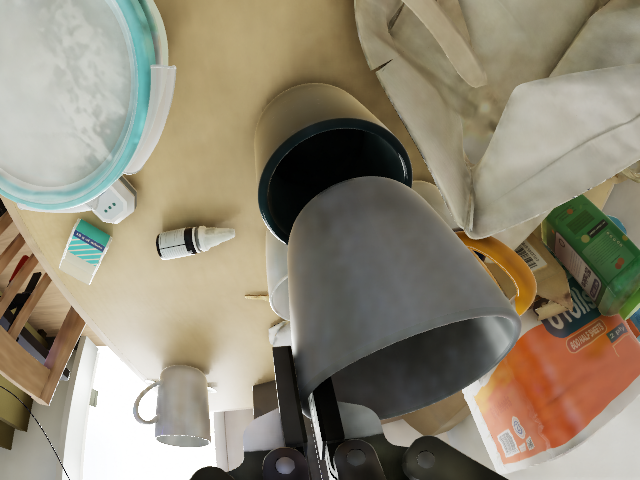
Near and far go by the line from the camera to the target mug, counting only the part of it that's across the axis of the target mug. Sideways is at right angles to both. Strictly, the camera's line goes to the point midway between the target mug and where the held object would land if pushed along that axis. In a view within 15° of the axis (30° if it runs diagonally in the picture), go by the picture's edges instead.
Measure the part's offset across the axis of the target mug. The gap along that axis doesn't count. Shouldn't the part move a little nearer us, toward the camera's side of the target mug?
Yes
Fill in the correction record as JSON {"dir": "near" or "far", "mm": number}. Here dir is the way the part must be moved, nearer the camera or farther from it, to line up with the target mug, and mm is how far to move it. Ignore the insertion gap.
{"dir": "near", "mm": 7.8}
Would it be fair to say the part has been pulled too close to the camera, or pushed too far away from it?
pushed
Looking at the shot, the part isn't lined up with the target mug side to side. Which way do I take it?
Left
